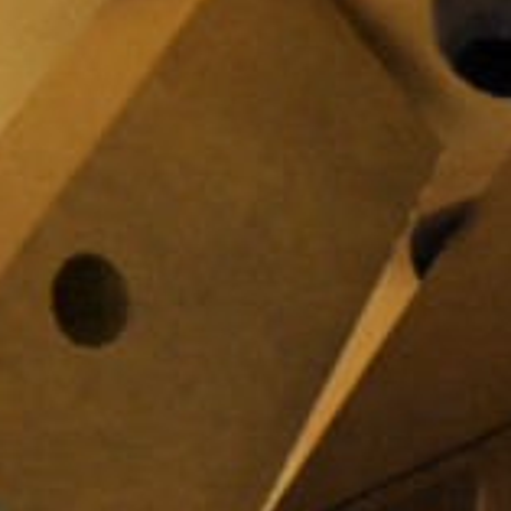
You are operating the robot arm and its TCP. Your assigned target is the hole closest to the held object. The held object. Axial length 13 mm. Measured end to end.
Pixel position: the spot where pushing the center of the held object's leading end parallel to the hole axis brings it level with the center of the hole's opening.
(133, 333)

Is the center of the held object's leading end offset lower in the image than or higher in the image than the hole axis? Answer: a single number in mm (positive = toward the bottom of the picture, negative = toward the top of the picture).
3.7

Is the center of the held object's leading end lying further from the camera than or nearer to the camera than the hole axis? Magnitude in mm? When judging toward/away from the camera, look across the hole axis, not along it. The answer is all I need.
3.7 mm further

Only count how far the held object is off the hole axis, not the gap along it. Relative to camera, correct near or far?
Near

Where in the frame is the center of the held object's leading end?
(438, 260)

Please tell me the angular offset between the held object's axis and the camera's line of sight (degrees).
55.4

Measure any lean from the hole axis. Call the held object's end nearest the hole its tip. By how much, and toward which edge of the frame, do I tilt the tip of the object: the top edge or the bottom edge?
5.1° toward the top edge

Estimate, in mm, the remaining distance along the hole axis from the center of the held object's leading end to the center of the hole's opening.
35.3 mm

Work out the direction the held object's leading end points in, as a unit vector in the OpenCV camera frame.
[-0.82, 0.34, 0.46]

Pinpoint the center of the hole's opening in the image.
(91, 300)

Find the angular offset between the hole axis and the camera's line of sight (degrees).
40.3

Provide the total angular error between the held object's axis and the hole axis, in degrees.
6.4

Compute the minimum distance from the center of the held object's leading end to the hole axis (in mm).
5.3
